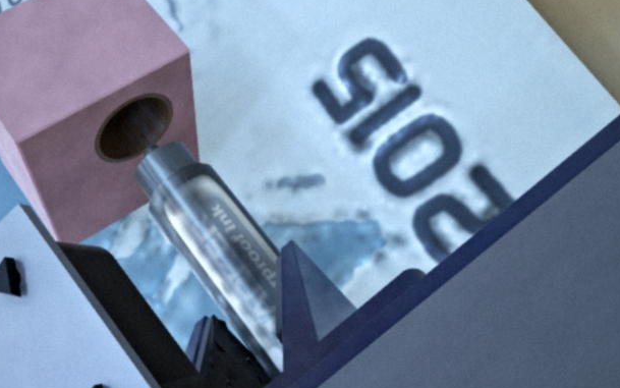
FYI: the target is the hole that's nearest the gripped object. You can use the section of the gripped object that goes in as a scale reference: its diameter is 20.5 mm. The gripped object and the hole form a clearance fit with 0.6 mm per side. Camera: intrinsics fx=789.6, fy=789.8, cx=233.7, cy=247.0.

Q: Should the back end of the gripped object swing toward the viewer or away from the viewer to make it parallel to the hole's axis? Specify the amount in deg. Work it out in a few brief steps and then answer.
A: If it were straight, the gripped object would be seen about 57° from end-on
It's seen about 62° from end-on
Its back end leans 62 - 57 = 5° away from the viewer, so its leading end points toward the viewer
=> toward, 5 degrees

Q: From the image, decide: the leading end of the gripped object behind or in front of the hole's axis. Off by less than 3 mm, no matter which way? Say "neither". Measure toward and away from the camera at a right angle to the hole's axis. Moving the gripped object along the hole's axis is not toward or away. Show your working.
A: Leading end at (148, 146), hole at (134, 129)
Gap along the axis ≈ 7.0 mm
Pushed straight in, it lands at (134, 129)
Its miss has a component of 0.3 px away from the viewer
Scale that way ≈ 2.12 px/mm
Offset = 0.3 / 2.12 = 0.1 mm
=> neither

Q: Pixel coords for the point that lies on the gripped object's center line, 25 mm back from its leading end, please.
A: (201, 216)

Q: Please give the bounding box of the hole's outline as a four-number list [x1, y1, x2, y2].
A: [99, 97, 168, 158]

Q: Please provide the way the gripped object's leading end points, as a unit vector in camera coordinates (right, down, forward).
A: [-0.58, -0.75, 0.31]

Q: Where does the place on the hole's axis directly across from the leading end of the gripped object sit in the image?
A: (148, 146)

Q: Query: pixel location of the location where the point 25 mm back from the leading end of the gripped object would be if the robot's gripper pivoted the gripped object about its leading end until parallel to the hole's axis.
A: (200, 212)
